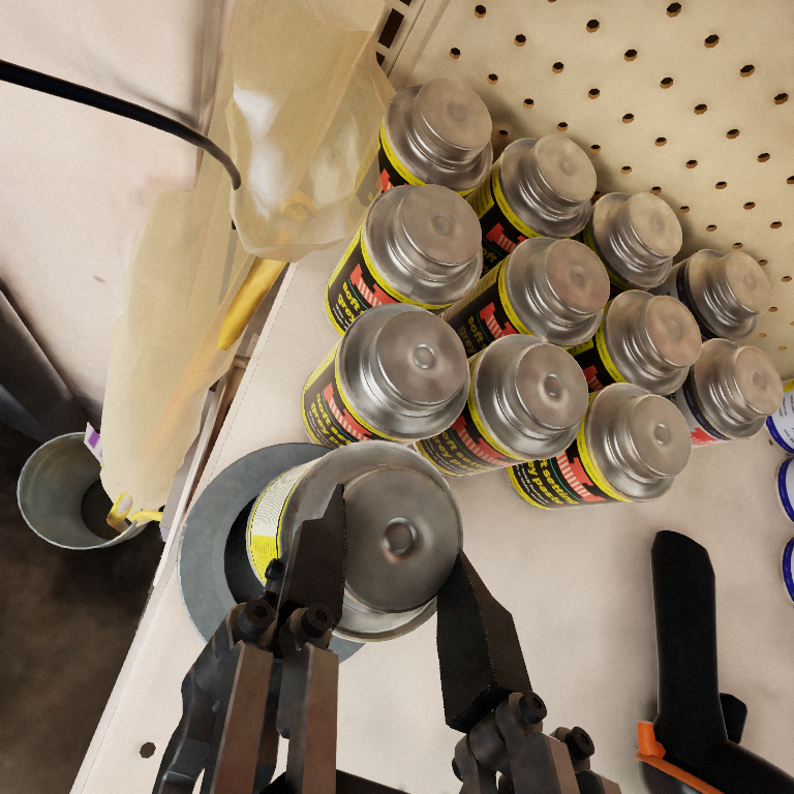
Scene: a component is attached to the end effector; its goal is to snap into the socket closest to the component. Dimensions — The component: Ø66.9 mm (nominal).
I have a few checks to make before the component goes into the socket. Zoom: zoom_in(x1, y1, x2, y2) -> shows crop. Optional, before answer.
zoom_in(200, 290, 570, 660)
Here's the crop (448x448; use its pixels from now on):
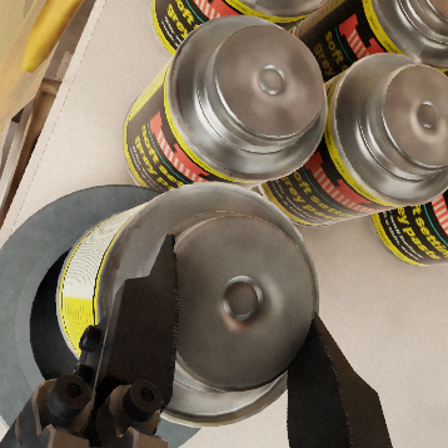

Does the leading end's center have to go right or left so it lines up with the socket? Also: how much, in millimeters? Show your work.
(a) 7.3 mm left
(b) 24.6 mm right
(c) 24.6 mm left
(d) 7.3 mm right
Leading end at [142, 294], socket at [121, 319]
Gap along the axis ≈ 3.2 mm
Pushed straight in, it lands at [140, 294]
Its miss has a component of 18.3 px right
Scale that way ≈ 2.49 px/mm
Offset = 18.3 / 2.49 = 7.3 mm
Answer: a

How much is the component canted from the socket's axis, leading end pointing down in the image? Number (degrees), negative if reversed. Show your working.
Leading end at [142, 294]
50 mm back along its center line: [182, 296]
If it were straight, that would be at [181, 290]
The difference has a component of 6.1 px down in the image
At about 3.18 px/mm, that's 6.1 / 3.18 = 1.9 mm
Its back end leans asin(1.9 / 50) = 2° that way, so its leading end points up in the image
Answer: -2

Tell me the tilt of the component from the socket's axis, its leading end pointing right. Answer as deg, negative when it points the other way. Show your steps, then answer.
Leading end at [142, 294]
50 mm back along its center line: [182, 296]
If it were straight, that would be at [181, 290]
The difference has a component of 1.7 px right
At about 2.94 px/mm, that's 1.7 / 2.94 = 0.6 mm
Its back end leans asin(0.6 / 50) = 1° that way, so its leading end points left
Answer: -1

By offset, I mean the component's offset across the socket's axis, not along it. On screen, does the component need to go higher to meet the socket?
No

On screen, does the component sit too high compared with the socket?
Yes
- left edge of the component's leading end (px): [55, 293]
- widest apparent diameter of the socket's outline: 187 px
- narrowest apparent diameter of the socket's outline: 172 px
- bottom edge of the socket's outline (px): [116, 415]
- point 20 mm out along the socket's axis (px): [133, 320]
